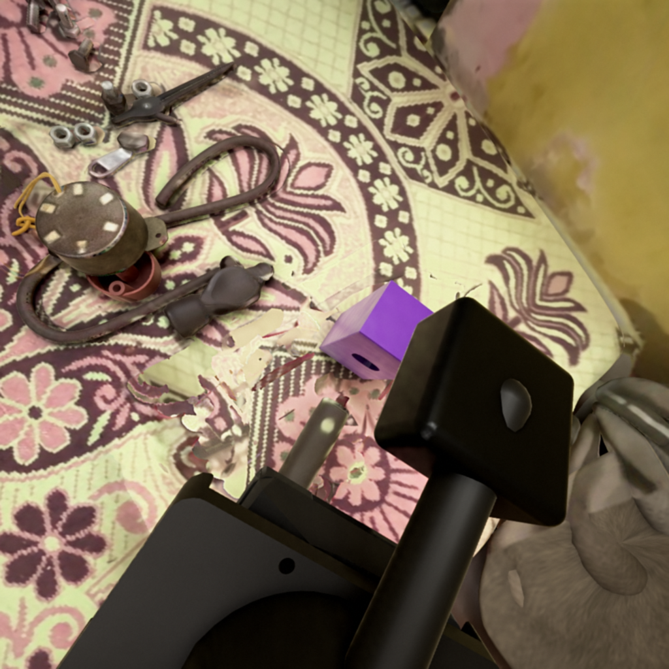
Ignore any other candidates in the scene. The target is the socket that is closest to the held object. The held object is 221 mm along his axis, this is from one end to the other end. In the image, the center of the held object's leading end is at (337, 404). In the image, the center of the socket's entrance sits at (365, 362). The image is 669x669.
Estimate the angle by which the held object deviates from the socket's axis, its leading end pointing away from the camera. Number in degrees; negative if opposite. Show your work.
If it were straight, the held object would be seen about 85° from end-on
It's seen about 81° from end-on
Its tail end leans 85 - 81 = 4° nearer to the camera, so its leading end points further from the camera
Final answer: +4
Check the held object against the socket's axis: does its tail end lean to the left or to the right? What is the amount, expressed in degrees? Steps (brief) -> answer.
Leading end at (337, 404)
30 mm back along its center line: (310, 450)
If it were straight, that would be at (309, 449)
The difference has a component of 1.3 px to the right
At about 1.76 px/mm, that's 1.3 / 1.76 = 0.7 mm
Its tail end leans asin(0.7 / 30) = 1° that way, so its leading end points to the left
Final answer: right, 1°
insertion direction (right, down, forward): [0.53, -0.81, 0.26]
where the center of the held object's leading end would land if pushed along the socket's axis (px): (365, 358)
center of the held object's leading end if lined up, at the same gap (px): (338, 406)
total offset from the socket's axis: 9.5 mm
